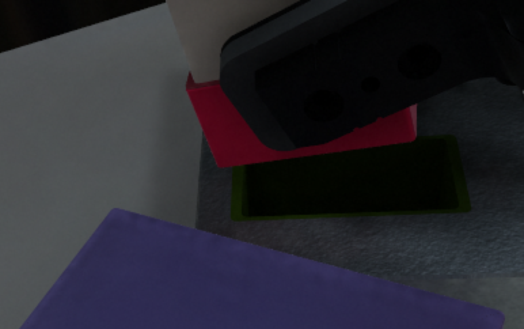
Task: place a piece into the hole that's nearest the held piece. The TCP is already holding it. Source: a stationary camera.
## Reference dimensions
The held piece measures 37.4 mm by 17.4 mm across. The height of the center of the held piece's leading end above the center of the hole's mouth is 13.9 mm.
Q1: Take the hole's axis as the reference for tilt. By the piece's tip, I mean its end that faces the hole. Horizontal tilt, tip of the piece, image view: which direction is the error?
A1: Right
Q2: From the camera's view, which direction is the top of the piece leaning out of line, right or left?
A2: Left
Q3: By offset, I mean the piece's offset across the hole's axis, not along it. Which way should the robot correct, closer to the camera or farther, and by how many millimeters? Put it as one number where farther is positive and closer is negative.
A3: +1 mm
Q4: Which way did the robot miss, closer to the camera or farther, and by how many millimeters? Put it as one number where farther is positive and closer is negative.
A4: -1 mm
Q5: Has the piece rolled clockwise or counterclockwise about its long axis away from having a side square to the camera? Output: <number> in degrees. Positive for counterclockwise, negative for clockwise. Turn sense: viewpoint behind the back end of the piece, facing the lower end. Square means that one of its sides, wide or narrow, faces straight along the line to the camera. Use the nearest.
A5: -15
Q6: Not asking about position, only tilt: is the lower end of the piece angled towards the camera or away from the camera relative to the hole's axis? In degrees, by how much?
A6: Away, 2°
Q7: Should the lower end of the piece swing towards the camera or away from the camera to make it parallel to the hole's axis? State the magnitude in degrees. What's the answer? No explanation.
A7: Towards, 2°
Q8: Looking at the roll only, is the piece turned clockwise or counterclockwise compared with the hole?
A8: Clockwise
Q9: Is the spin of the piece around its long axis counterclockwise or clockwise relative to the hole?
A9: Clockwise
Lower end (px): (316, 124)
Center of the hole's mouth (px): (345, 176)
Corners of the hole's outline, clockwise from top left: (243, 148), (445, 138), (459, 208), (241, 217)
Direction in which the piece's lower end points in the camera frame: [0.34, 0.65, 0.68]
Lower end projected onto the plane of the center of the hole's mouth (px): (317, 180)
